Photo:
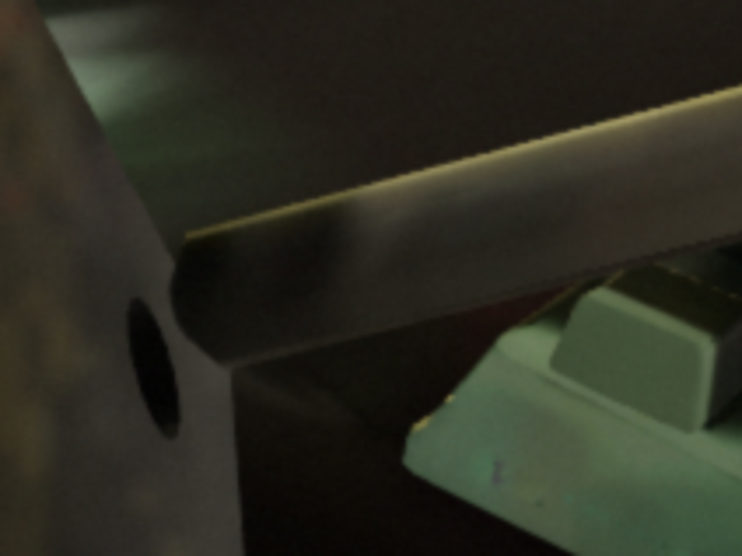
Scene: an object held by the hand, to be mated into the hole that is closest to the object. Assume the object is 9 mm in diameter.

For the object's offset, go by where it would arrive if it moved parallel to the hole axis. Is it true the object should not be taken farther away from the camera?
No

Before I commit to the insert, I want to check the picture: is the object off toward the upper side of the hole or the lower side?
It's off toward the upper side in the picture.
